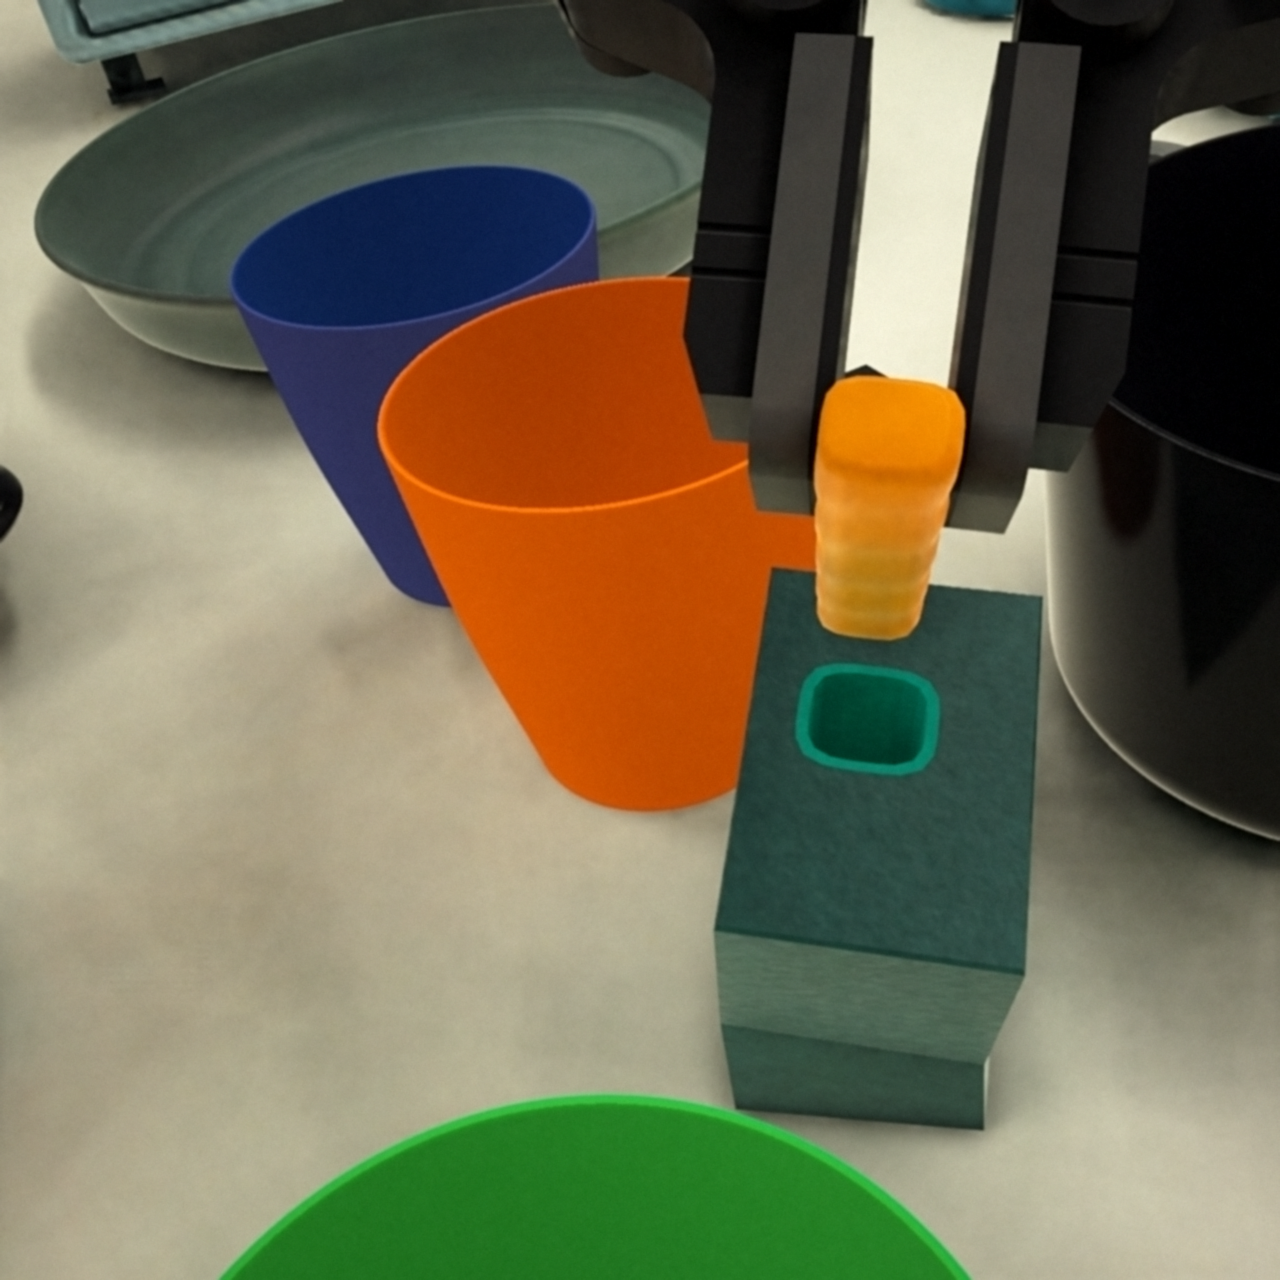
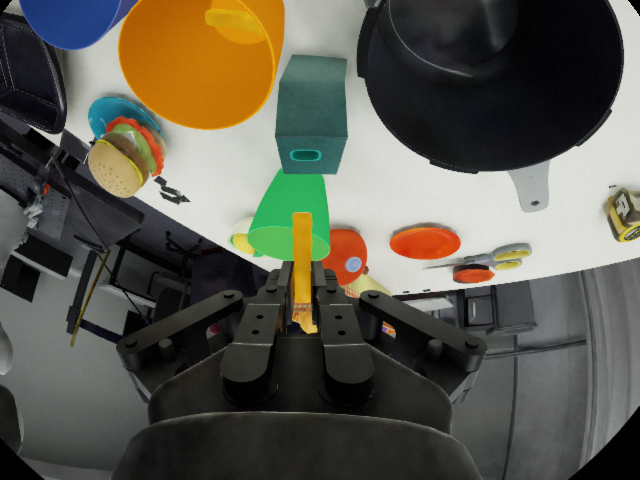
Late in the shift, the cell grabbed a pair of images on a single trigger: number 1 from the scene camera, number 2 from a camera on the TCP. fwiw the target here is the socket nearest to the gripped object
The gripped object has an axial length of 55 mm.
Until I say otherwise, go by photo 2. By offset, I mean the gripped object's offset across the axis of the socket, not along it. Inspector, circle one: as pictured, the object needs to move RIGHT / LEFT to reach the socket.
Right

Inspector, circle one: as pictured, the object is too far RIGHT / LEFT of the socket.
Left

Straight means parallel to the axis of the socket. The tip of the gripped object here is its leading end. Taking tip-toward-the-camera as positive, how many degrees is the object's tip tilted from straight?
19 degrees

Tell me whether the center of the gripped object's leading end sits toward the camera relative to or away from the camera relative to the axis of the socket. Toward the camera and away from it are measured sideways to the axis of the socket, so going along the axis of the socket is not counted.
Away

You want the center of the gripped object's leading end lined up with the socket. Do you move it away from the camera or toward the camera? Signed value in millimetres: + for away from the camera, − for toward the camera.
-4.0
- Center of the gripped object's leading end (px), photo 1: [868, 601]
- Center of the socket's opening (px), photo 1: [867, 717]
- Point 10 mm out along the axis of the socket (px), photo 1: [872, 680]
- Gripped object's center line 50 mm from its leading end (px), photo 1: [886, 445]
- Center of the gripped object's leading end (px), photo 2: [302, 212]
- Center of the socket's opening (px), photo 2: [305, 155]
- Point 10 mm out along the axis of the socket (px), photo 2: [305, 170]
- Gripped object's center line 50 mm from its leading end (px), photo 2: [302, 293]
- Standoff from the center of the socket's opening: 34.3 mm
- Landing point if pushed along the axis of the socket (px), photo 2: [302, 158]
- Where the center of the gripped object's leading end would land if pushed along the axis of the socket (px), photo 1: [851, 742]

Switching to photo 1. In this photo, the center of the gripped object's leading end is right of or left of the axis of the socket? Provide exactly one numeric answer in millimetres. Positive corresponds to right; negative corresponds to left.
-1.7
